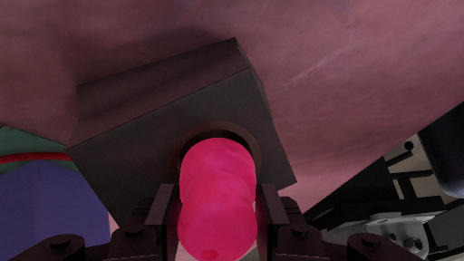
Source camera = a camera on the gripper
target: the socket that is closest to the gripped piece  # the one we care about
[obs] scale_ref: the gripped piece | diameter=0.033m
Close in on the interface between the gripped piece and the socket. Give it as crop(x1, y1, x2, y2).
crop(110, 51, 320, 261)
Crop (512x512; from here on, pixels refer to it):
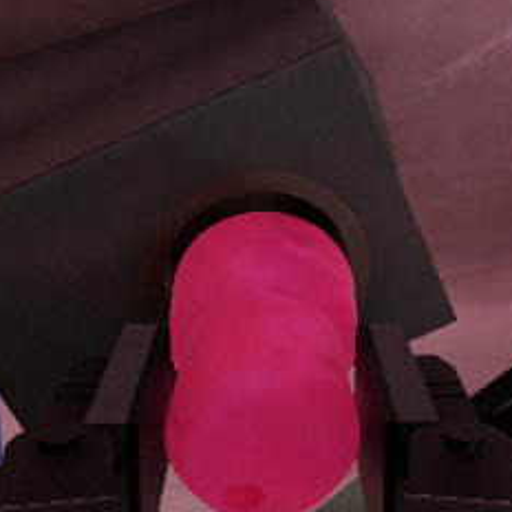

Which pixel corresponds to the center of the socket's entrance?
(258, 275)

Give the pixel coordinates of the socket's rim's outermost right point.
(349, 255)

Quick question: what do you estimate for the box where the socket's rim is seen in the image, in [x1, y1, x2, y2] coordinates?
[165, 191, 350, 354]

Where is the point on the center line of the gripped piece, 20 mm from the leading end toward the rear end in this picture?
(263, 347)

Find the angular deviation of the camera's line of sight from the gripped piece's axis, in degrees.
30

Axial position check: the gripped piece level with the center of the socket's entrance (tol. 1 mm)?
no

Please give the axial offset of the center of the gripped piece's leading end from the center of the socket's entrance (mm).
8

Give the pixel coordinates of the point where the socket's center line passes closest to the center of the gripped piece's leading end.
(262, 296)

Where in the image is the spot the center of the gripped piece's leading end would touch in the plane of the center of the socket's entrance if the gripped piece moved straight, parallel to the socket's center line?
(259, 267)

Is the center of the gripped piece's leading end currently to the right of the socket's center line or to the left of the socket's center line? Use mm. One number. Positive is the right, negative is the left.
1

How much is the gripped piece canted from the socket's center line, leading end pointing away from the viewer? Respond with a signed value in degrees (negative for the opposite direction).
1

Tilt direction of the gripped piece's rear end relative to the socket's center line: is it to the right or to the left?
left

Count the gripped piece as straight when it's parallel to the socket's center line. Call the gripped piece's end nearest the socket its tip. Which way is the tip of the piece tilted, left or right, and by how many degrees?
Right, 6 degrees

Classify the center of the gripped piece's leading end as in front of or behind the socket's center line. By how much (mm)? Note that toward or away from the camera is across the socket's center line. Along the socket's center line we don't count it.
2 mm in front

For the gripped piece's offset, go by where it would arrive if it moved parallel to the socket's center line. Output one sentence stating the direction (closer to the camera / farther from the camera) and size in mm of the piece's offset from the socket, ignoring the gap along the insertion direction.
The piece is 2 mm closer to the camera.
